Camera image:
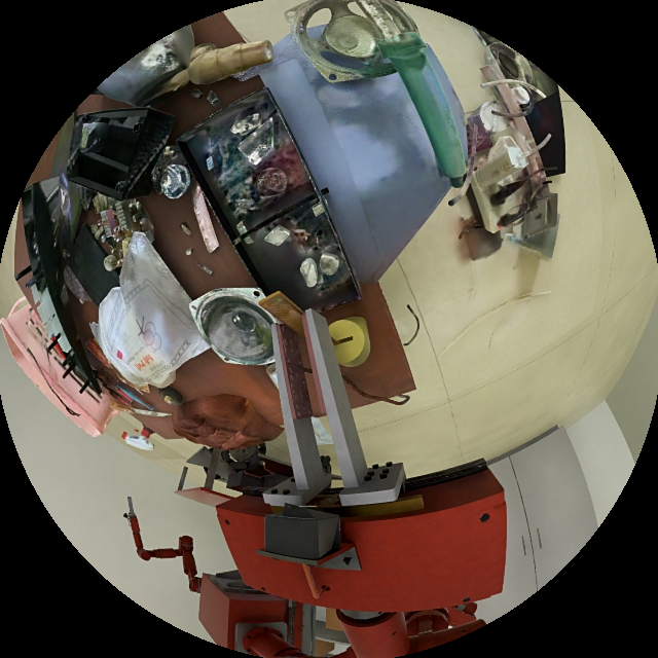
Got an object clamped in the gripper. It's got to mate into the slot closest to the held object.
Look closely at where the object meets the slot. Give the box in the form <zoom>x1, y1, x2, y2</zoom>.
<zoom>260, 280, 370, 390</zoom>
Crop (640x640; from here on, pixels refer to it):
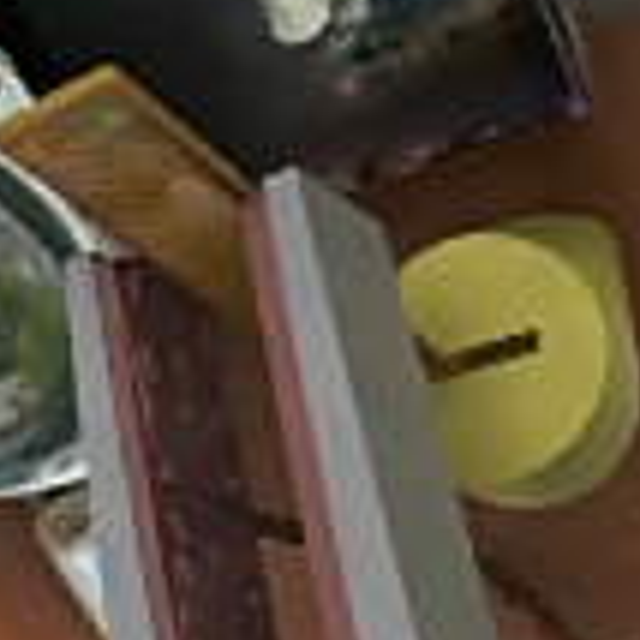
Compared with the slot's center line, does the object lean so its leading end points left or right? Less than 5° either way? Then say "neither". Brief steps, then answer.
Leading end at [403, 391]
50 mm back along its center line: [188, 222]
If it were straight, that would be at [233, 299]
The difference has a component of 54.3 px left
At about 9.37 px/mm, that's 54.3 / 9.37 = 5.8 mm
Its rear end leans asin(5.8 / 50) = 7° that way, so its leading end points right
So: right
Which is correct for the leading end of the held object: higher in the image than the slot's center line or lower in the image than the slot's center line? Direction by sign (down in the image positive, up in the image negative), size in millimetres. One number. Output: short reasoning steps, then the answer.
Leading end at [403, 391], slot at [479, 357]
Gap along the axis ≈ 3.5 mm
Pushed straight in, it lands at [412, 396]
Its miss has a component of 34.0 px down in the image
Scale that way ≈ 7.59 px/mm
Offset = 34.0 / 7.59 = 4.5 mm
So: 4.5
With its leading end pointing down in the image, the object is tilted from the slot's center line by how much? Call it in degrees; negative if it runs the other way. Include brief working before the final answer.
Leading end at [403, 391]
50 mm back along its center line: [188, 222]
If it were straight, that would be at [233, 299]
The difference has a component of 85.3 px up in the image
At about 10.05 px/mm, that's 85.3 / 10.05 = 8.5 mm
Its rear end leans asin(8.5 / 50) = 10° that way, so its leading end points down in the image
So: 10
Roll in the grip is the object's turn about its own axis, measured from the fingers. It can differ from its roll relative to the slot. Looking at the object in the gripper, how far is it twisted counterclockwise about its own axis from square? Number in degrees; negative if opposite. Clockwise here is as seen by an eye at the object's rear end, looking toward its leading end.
1
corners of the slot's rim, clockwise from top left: [416, 364], [537, 327], [542, 350], [421, 386]
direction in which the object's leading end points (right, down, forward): [0.42, 0.39, 0.82]
